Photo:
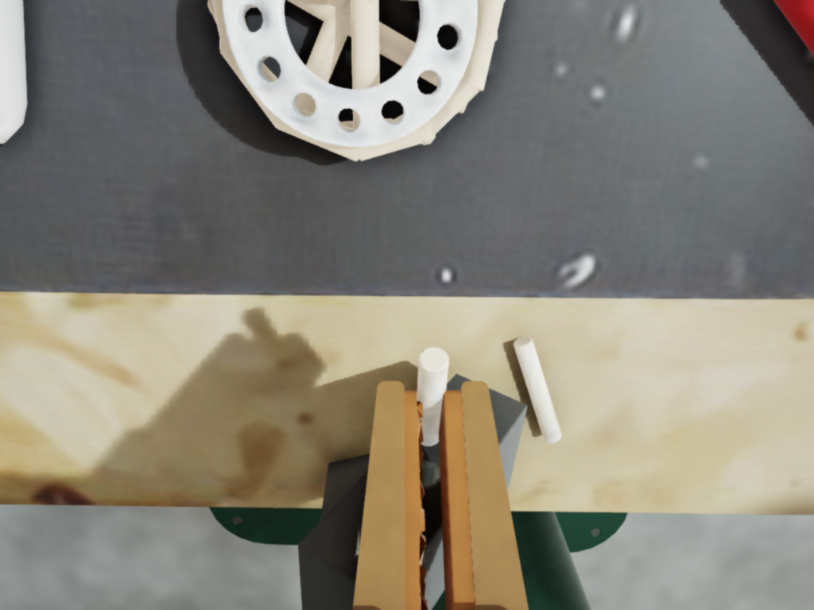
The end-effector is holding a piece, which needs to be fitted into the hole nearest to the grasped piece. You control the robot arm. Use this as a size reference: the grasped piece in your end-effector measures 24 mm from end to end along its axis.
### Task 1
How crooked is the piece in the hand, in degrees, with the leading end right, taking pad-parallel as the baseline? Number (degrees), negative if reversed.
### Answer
0
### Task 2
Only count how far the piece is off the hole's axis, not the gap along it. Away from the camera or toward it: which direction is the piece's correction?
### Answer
Toward the camera.
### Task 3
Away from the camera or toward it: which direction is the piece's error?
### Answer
Away from the camera.
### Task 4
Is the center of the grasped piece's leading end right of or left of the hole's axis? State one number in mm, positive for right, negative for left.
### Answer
0.2
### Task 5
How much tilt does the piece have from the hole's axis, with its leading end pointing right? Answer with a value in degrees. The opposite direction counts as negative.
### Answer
1
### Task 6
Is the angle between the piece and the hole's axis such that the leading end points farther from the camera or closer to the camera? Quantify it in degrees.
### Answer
farther, 15°
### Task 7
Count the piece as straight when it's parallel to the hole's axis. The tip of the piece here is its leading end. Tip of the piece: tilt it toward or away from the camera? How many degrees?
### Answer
Toward, 15°
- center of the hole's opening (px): (422, 473)
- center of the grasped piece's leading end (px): (428, 435)
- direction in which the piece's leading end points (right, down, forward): [-0.01, 0.66, 0.75]
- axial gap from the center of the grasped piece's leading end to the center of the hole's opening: 7.0 mm
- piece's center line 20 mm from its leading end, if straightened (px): (437, 348)
